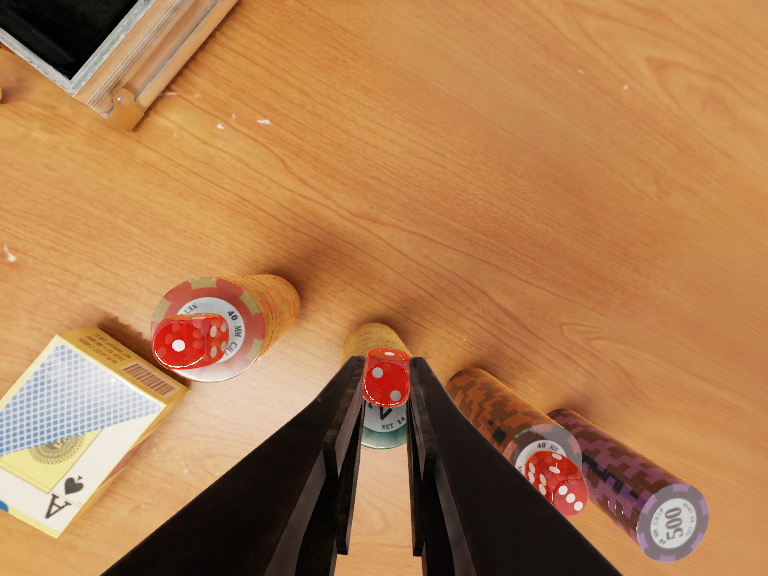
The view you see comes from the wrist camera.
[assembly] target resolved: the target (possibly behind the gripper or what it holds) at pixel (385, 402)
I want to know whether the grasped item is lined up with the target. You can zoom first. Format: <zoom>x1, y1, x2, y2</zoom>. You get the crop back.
<zoom>200, 190, 500, 490</zoom>
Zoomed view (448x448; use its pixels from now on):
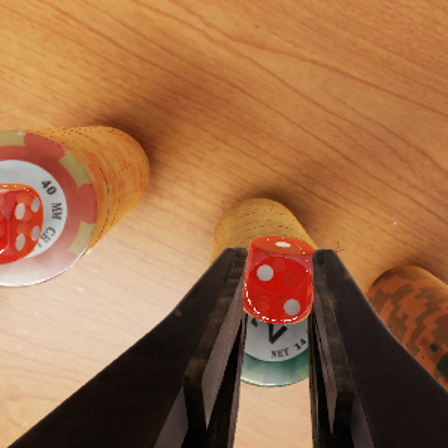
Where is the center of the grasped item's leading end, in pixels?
[279, 265]
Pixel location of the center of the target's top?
[276, 316]
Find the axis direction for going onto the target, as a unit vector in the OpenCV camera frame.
[-0.11, -0.06, 0.99]
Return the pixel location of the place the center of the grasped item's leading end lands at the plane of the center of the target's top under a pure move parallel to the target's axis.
[277, 261]
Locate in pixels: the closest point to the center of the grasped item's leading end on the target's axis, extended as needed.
[277, 321]
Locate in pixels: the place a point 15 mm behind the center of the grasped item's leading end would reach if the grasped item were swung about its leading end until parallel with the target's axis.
[287, 289]
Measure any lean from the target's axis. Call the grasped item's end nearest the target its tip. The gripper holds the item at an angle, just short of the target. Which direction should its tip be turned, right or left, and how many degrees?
Left, 7 degrees
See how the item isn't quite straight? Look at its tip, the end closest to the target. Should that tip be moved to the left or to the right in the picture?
Left
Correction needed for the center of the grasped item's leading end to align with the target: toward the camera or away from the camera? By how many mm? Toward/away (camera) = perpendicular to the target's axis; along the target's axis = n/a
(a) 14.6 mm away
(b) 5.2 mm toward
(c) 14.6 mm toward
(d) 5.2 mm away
a
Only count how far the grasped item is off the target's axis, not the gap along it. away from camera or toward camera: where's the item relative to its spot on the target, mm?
toward camera, 14.6 mm
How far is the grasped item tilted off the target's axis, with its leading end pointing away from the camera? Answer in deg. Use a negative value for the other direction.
3
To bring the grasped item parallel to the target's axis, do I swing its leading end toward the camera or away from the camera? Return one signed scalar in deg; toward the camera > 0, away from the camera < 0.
3
